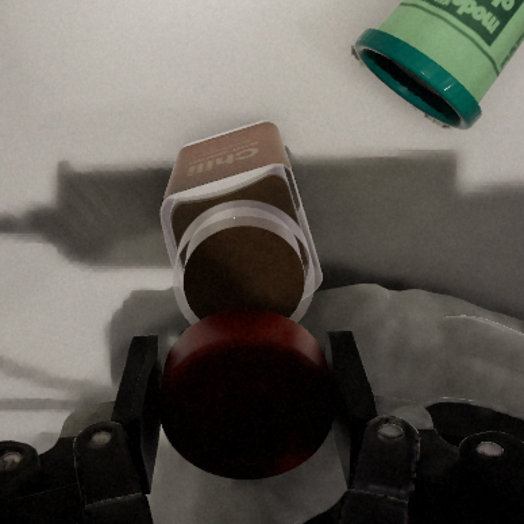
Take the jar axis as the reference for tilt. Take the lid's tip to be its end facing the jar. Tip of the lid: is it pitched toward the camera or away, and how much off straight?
Toward, 4°
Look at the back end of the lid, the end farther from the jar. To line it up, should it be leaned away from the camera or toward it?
Toward it
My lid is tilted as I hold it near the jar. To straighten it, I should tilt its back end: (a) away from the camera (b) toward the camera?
b
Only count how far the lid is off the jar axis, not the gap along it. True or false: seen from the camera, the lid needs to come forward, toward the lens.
True
